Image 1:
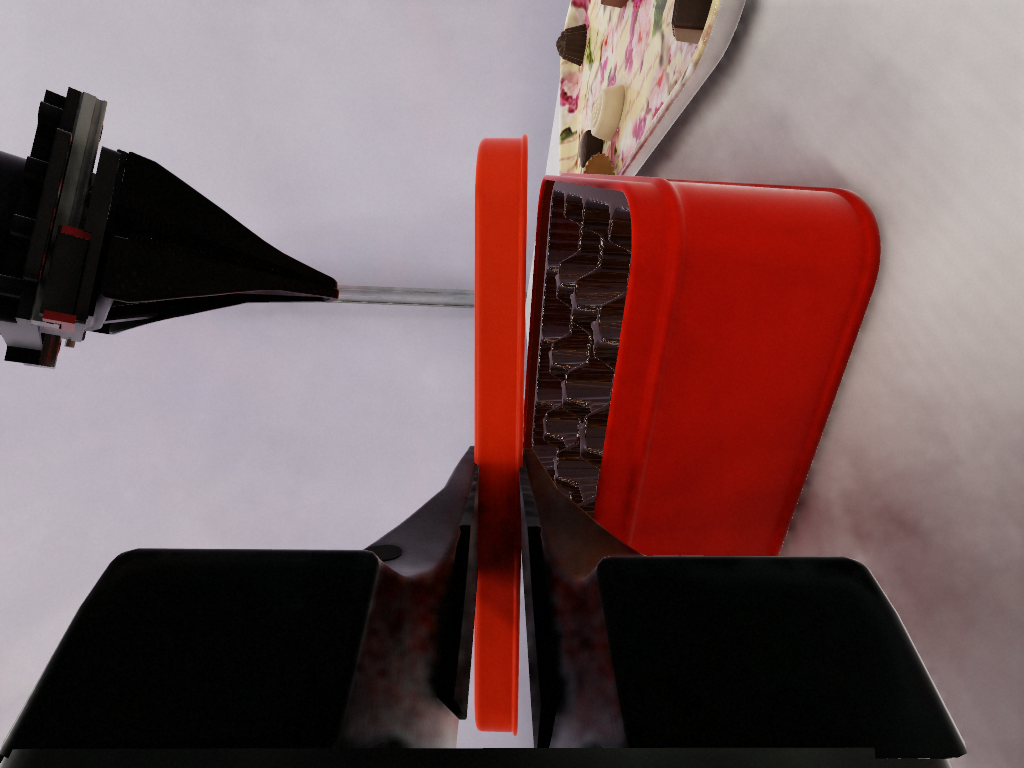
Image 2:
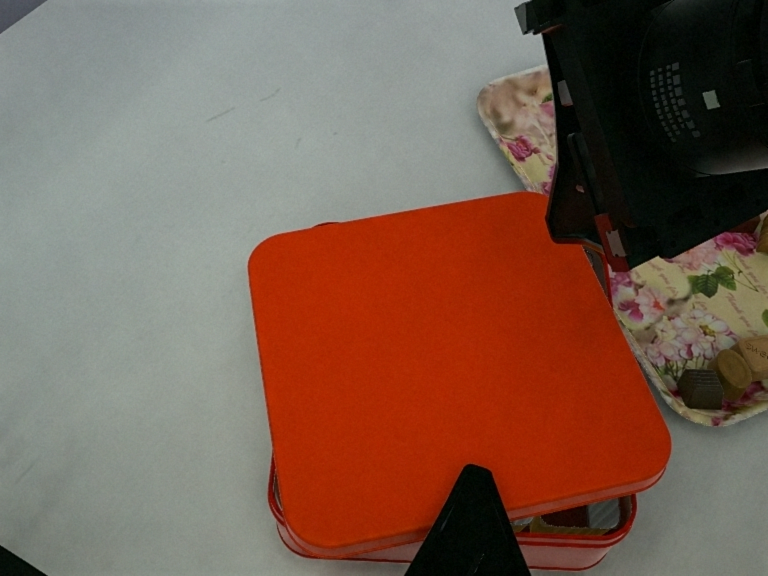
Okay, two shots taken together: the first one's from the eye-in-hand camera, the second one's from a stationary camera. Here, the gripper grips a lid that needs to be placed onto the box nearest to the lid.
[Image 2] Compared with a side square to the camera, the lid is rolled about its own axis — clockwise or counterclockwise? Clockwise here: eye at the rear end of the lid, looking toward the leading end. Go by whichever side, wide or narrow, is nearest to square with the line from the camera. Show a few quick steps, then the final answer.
Across its leading end, its midline runs from [263, 390] to [609, 322]
Square to the camera, that would run from [265, 343] to [622, 367]
So it's rolled about 18° counterclockwise
Answer: counterclockwise
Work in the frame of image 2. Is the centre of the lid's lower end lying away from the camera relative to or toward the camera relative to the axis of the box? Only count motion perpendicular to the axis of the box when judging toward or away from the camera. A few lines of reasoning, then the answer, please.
Image 2: leading end at [441, 355], box at [452, 363]
Image 1: leading end at [522, 406], box at [549, 391]
Let g be the gap along the axis, d the offset away from image 2's camera, and s the offset to the right in image 2
s ≈ -6.7 mm
In image 2 it looks 2.9 mm out along the axis: 0.46 g + 0.89 d + 0.01 s = 2.9
In image 1 it looks 12.5 mm out along the axis: 0.99 g + 0.14 d - 0.09 s = 12.5
Solving: g = 12.5 mm, d = -3.1 mm
Answer: toward
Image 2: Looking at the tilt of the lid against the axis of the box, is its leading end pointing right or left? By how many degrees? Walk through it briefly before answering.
Leading end at [441, 355]
10 mm back along its center line: [441, 345]
If it were straight, that would be at [442, 346]
The difference has a component of 1.1 px left
At about 1.94 px/mm, that's 1.1 / 1.94 = 0.6 mm
Its rear end leans asin(0.6 / 10) = 3° that way, so its leading end points right
Answer: right, 3 deg
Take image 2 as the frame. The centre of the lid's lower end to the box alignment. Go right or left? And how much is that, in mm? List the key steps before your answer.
Leading end at [441, 355], box at [452, 363]
Gap along the axis ≈ 12.4 mm
Pushed straight on, it lands at [439, 365]
Its miss has a component of 12.5 px left
Scale that way ≈ 1.86 px/mm
Offset = 12.5 / 1.86 = 6.7 mm
Answer: right, 6.7 mm
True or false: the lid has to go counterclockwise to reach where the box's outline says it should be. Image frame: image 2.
False.
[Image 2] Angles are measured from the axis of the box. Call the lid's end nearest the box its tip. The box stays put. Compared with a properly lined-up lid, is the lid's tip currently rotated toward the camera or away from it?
The tip is rotated 5° toward the camera.
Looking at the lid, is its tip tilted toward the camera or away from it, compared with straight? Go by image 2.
toward
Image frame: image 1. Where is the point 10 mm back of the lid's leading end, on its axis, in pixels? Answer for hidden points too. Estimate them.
[500, 406]
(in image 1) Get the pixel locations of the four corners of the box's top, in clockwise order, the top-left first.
[540, 173], [646, 182], [564, 724], [520, 454]
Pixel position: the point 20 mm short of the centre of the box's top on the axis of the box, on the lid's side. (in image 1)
[506, 390]
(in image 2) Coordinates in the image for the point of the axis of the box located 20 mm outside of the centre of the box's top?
[455, 346]
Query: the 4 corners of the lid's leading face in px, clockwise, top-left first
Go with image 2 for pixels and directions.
[243, 252], [551, 197], [685, 483], [290, 571]
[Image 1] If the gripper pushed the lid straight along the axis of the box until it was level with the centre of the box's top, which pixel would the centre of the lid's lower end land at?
[548, 407]
